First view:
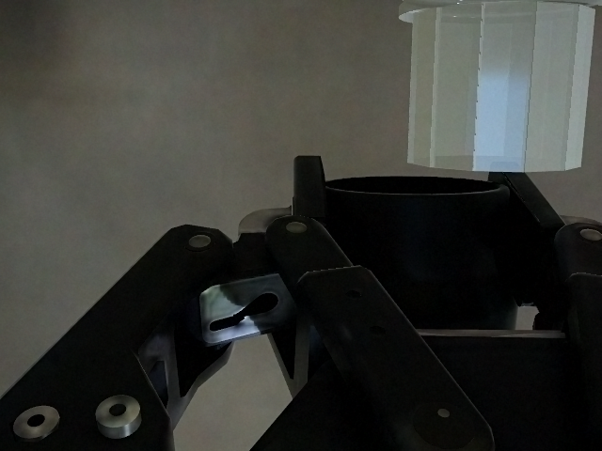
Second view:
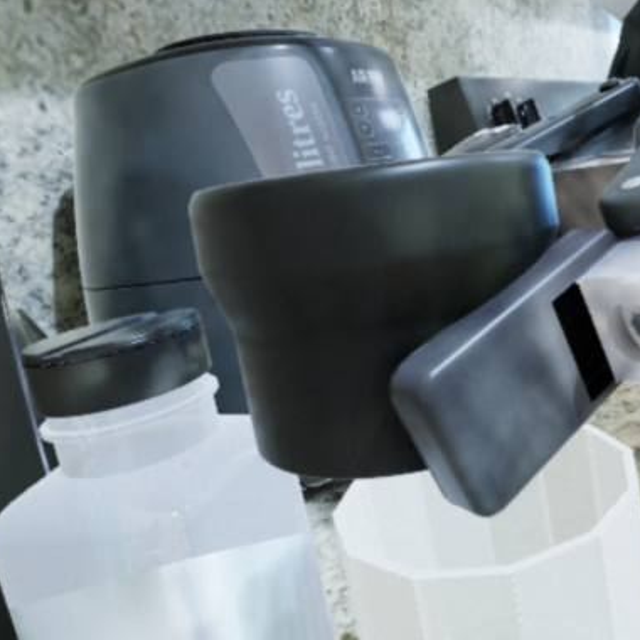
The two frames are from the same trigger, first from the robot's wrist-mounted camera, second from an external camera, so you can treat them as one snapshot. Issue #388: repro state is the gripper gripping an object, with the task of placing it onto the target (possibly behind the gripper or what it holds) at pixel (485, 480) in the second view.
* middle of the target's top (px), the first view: [490, 162]
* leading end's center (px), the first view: [409, 183]
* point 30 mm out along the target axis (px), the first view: [482, 278]
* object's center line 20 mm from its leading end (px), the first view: [408, 262]
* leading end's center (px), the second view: [410, 411]
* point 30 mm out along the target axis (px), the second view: [448, 265]
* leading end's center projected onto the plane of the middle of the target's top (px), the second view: [415, 441]
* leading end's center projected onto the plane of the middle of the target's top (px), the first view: [410, 163]
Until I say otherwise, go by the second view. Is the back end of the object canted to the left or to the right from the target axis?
right
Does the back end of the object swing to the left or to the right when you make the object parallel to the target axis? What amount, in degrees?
2 degrees left
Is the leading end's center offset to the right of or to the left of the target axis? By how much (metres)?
0.0090 m left
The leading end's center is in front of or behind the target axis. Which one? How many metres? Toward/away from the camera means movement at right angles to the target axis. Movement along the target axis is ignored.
0.0183 m behind
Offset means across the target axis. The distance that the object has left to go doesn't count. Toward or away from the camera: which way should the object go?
Toward the camera
